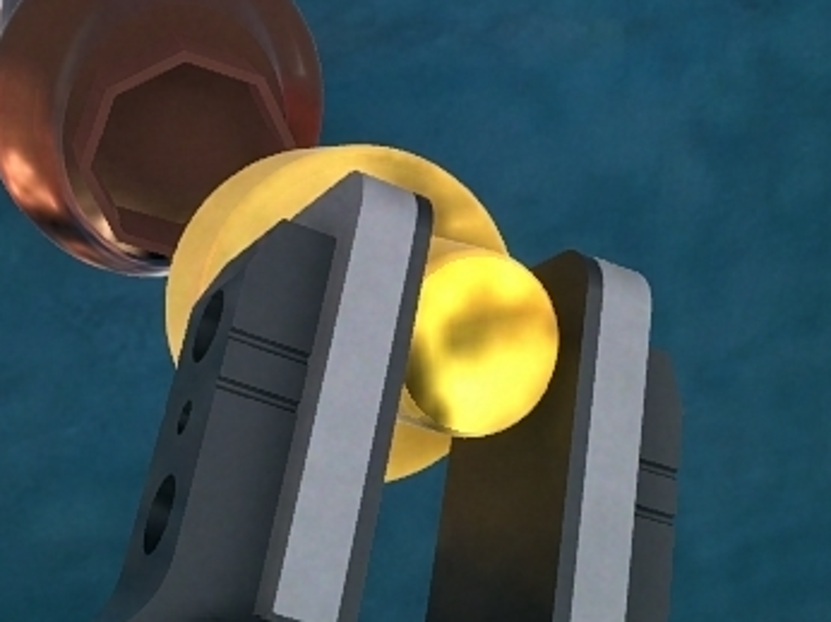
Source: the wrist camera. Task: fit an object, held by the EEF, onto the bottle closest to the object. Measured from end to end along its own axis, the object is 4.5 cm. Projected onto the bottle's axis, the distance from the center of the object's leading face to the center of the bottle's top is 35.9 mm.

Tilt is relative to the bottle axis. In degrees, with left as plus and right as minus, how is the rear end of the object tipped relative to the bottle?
-6°
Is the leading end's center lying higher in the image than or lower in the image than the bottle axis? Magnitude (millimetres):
8.7 mm lower
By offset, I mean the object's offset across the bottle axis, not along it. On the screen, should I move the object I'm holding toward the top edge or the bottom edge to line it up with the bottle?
top
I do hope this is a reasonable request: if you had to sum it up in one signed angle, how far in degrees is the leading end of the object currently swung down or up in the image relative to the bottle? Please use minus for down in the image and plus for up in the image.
-14°
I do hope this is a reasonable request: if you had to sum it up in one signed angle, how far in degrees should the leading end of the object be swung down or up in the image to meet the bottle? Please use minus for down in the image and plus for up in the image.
+14°
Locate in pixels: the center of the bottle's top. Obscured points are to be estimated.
(189, 160)
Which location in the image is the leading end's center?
(313, 302)
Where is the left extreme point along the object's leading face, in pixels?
(162, 316)
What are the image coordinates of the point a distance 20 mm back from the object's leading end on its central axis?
(374, 318)
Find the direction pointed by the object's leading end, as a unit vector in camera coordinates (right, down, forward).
[-0.33, 0.00, 0.94]
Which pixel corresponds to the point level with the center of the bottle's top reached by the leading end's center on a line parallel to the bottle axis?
(256, 218)
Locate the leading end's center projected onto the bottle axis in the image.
(233, 235)
